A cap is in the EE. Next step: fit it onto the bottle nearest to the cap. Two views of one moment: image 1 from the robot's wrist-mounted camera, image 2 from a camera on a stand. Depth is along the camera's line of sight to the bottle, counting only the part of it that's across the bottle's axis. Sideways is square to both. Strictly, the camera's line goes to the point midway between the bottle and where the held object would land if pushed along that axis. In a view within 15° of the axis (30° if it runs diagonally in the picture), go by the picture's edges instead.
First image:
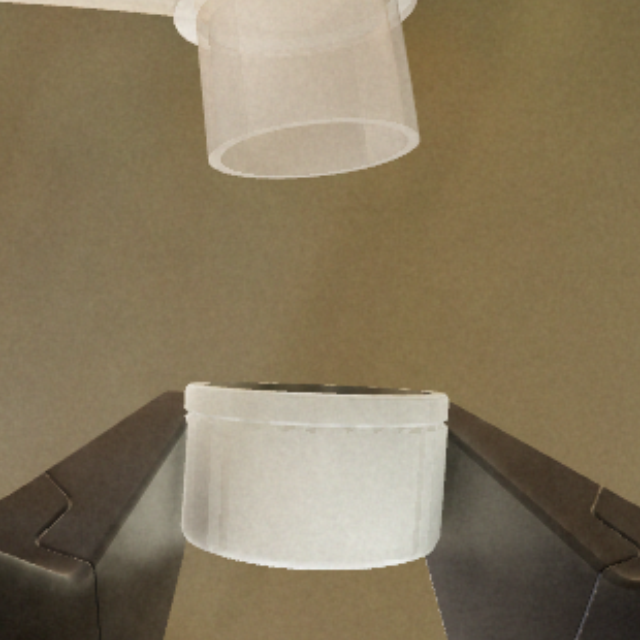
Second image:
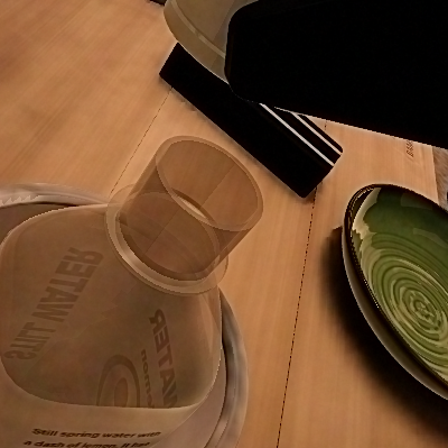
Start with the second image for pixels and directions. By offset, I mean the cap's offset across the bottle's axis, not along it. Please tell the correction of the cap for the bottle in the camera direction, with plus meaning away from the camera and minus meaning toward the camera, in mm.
+3.3 mm
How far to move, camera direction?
3.3 mm away from the camera.
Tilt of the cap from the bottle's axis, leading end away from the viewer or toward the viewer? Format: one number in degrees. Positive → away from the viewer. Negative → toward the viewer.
-5
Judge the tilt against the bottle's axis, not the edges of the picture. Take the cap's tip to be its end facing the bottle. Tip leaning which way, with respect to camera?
Toward the camera.
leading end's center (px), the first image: [317, 388]
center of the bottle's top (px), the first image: [314, 152]
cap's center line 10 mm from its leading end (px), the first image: [313, 468]
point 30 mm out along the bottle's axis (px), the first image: [340, 410]
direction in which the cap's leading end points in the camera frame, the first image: [0.04, -1.00, 0.03]
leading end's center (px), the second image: [251, 55]
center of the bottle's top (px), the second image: [211, 181]
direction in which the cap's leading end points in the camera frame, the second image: [-0.45, 0.68, 0.58]
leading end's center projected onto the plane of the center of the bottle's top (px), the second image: [174, 165]
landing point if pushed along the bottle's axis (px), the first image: [296, 170]
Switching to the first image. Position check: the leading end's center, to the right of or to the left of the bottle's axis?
left
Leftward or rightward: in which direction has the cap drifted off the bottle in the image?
Leftward
